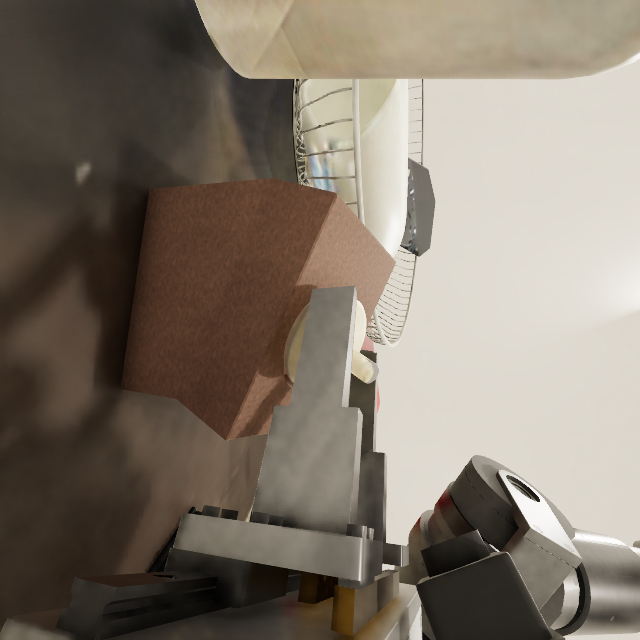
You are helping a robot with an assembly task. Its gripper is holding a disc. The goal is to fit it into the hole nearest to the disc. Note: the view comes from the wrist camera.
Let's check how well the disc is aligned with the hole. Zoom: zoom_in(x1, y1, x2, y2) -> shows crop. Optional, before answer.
zoom_in(160, 210, 370, 420)
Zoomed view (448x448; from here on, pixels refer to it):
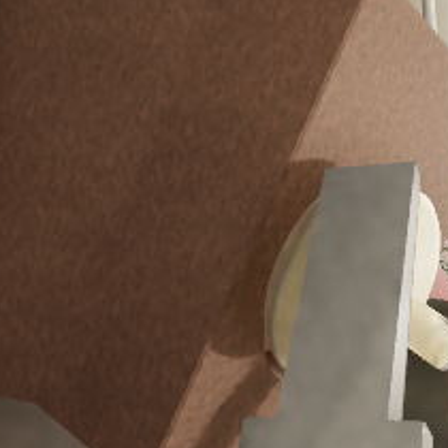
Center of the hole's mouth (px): [329, 294]
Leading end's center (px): [333, 272]
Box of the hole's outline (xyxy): [263, 205, 385, 380]
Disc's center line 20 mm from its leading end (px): [419, 314]
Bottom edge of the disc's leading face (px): [285, 367]
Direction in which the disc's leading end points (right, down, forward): [-0.78, -0.35, 0.51]
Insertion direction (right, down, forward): [-0.78, -0.37, 0.50]
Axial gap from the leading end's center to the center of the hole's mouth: 8.9 mm
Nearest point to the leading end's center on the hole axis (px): [361, 311]
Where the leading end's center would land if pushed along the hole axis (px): [299, 254]
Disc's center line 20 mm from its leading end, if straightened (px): [419, 316]
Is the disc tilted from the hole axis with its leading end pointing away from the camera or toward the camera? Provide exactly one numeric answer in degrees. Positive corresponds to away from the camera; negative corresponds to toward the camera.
0.9
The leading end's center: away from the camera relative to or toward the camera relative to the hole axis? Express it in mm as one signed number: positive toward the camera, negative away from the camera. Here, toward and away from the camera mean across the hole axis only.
18.8
